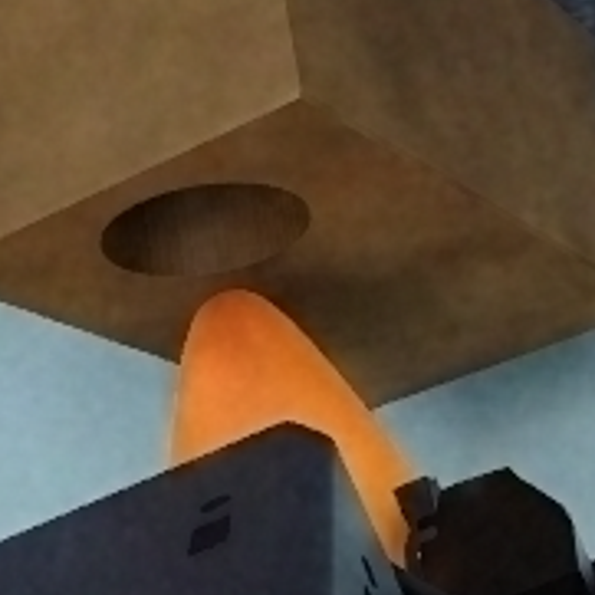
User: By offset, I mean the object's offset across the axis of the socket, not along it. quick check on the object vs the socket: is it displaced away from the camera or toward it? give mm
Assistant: away from the camera, 8 mm
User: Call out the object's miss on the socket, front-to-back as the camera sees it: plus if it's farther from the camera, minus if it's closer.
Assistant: +8 mm
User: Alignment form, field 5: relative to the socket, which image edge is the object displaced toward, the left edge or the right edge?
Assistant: Right edge
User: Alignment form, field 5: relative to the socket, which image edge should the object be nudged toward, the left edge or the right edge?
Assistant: Left edge
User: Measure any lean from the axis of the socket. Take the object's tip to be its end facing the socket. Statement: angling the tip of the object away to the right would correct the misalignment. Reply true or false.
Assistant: true
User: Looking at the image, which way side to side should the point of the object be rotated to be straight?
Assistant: Right
